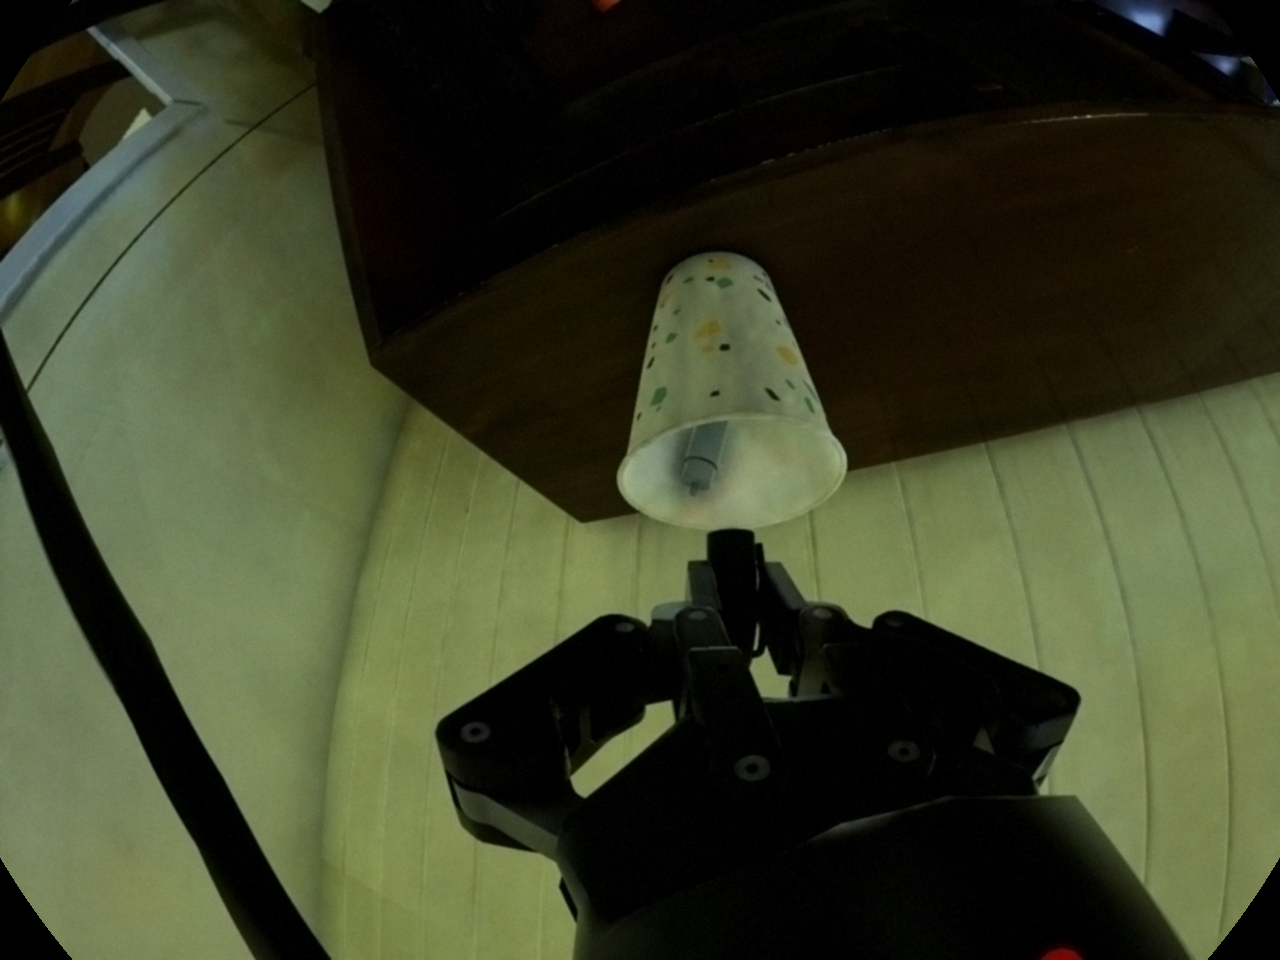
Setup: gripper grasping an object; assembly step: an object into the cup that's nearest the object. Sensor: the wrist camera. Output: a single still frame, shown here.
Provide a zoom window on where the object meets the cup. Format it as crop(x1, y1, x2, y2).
crop(500, 340, 880, 720)
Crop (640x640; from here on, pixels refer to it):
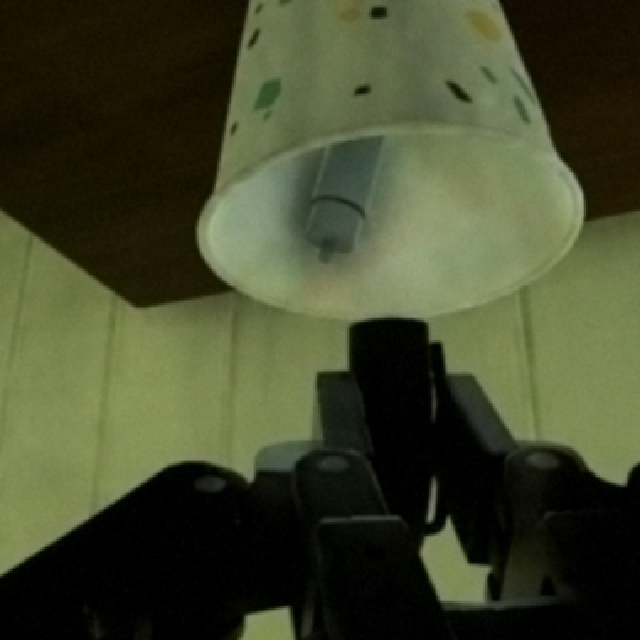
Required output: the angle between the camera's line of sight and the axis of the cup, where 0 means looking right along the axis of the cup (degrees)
60.7°
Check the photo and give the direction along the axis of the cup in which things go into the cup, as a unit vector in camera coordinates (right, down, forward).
[0.04, -0.87, 0.50]
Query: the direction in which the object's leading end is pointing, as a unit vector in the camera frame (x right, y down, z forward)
[0.02, -0.93, 0.37]
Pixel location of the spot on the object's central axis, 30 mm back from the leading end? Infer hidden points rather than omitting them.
(392, 473)
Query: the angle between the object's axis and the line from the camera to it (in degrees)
74.7°
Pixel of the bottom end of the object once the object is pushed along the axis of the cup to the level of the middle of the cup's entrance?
(383, 220)
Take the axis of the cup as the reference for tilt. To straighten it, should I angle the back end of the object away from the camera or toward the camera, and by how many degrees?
Toward the camera, 8.2 degrees
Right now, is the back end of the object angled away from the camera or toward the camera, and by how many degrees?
Away from the camera, 8.2 degrees
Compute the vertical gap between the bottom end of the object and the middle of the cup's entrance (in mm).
25.9 mm
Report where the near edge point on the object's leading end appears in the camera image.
(387, 317)
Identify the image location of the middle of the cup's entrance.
(390, 241)
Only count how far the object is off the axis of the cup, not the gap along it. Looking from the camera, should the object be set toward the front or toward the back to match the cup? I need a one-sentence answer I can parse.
It should be set toward the back.
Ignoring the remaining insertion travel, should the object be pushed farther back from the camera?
Yes.
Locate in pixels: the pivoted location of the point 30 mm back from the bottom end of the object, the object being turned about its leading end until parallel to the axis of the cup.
(392, 469)
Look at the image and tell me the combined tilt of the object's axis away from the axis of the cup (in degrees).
8.2°
